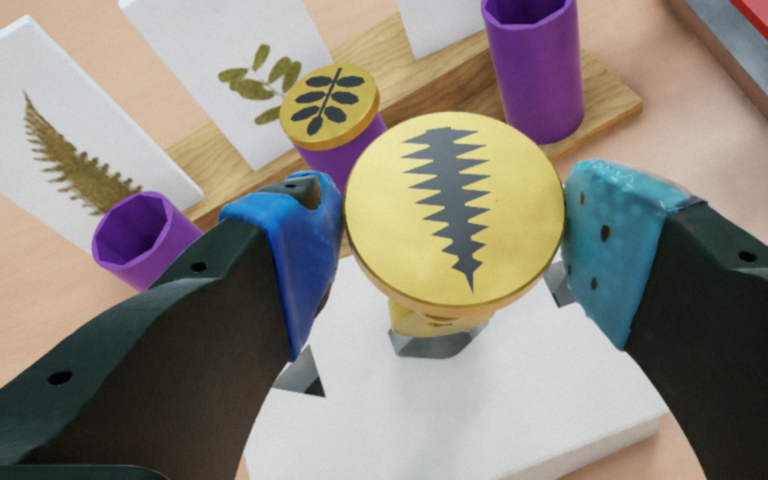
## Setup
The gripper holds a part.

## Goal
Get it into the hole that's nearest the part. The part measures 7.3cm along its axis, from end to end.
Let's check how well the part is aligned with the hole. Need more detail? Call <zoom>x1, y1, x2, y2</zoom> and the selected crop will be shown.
<zoom>320, 100, 610, 390</zoom>
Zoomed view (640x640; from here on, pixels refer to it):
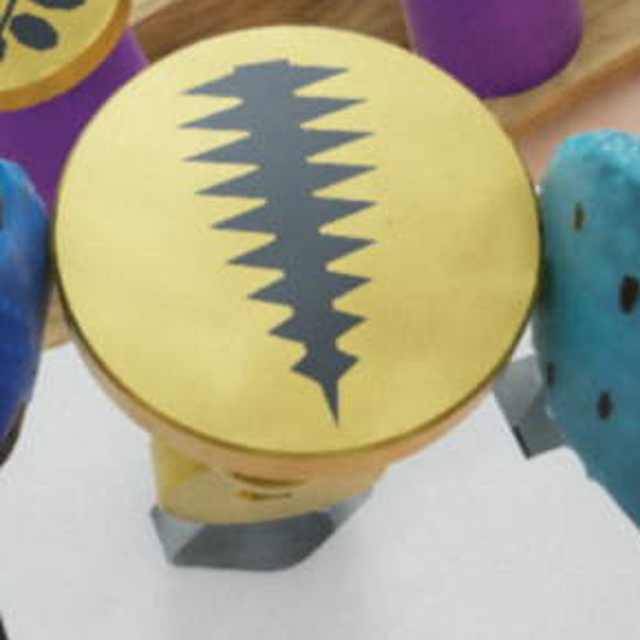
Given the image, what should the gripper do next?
It's lined up and straight, so slide it straight in.
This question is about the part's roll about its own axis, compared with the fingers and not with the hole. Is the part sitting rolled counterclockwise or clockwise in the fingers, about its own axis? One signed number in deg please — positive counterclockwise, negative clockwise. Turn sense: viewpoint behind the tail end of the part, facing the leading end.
8
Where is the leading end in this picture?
(263, 491)
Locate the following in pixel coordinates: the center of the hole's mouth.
(261, 501)
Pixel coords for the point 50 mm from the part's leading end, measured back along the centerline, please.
(281, 337)
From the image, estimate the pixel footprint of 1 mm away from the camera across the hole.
7.3
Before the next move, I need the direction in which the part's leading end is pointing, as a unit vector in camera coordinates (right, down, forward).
[0.05, 0.42, 0.91]
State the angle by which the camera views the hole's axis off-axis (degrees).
17°
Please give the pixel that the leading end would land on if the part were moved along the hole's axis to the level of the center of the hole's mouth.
(262, 501)
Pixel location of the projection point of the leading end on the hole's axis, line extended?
(263, 491)
